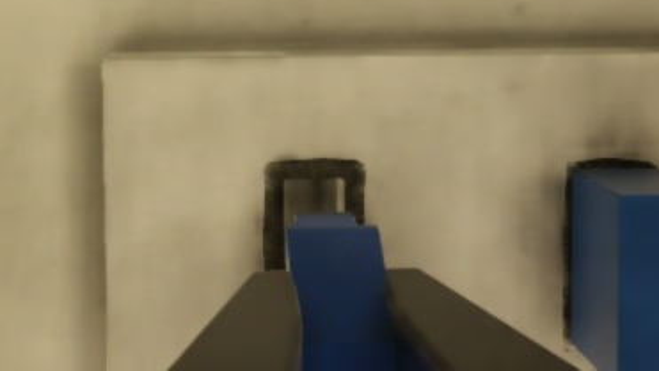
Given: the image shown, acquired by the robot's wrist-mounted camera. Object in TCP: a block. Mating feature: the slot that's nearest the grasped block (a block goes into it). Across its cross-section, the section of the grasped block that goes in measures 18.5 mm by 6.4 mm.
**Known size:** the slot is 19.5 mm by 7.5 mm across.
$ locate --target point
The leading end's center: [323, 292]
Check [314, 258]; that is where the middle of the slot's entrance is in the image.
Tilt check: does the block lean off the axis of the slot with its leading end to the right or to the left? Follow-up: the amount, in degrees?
1° right
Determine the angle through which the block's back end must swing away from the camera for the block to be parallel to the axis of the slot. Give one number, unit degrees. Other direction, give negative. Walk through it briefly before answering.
If it were straight, the block would be seen about 17° from end-on
It's seen about 20° from end-on
Its back end leans 20 - 17 = 3° further from the camera, so its leading end points nearer to the camera
So: -3
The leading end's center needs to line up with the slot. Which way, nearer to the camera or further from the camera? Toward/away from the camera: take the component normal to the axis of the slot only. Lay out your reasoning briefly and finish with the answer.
Leading end at [323, 292], slot at [314, 258]
Gap along the axis ≈ 7.6 mm
Pushed straight in, it lands at [318, 274]
Its miss has a component of 15.6 px further from the camera
Scale that way ≈ 8.25 px/mm
Offset = 15.6 / 8.25 = 1.9 mm
So: nearer
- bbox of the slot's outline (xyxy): [282, 177, 346, 339]
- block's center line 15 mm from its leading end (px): [336, 344]
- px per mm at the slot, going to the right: 8.4
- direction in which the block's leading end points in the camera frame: [-0.01, -0.13, 0.99]
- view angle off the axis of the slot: 15°
